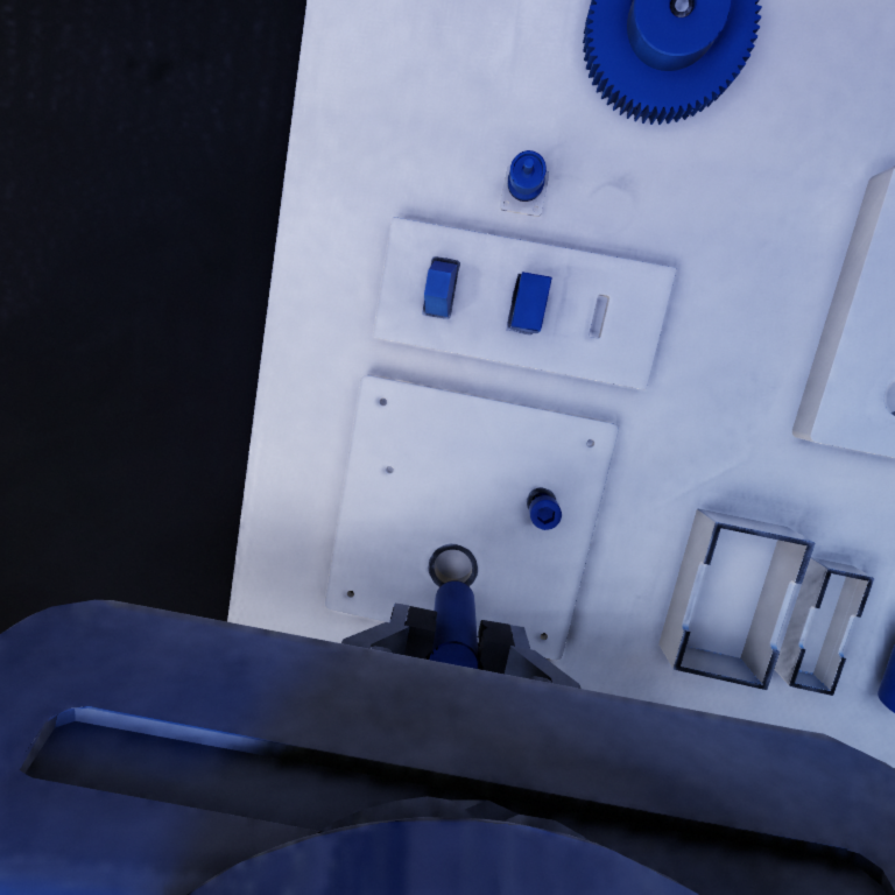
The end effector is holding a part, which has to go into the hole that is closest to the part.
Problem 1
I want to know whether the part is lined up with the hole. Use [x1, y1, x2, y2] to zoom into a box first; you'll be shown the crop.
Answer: [400, 500, 590, 690]
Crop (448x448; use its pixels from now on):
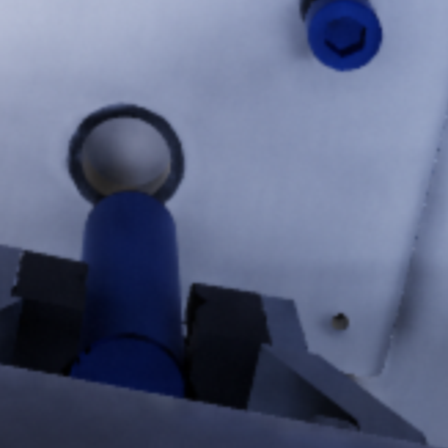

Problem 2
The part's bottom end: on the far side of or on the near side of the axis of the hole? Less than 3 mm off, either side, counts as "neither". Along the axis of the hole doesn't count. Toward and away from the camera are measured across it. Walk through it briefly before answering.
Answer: Leading end at (130, 233), hole at (125, 160)
Gap along the axis ≈ 27.3 mm
Pushed straight in, it lands at (140, 170)
Its miss has a component of 7.3 px to the far side
Scale that way ≈ 4.98 px/mm
Offset = 7.3 / 4.98 = 1.5 mm
Answer: neither

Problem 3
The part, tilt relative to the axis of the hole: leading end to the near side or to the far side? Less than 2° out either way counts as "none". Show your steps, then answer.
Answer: If it were straight, the part would be seen about 25° from end-on
It's seen about 24° from end-on
Its back end leans 25 - 24 = 1° to the near side, so its leading end points to the far side
Answer: none

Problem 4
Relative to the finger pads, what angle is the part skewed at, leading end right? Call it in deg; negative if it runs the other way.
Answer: 0

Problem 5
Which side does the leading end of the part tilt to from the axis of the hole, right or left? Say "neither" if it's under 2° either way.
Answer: Left

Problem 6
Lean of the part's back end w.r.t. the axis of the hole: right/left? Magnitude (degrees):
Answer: Right, 4°
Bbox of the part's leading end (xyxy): [83, 189, 176, 277]
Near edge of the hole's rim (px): (133, 117)
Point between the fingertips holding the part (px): (130, 313)
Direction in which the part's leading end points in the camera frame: [0.02, -0.14, 0.99]
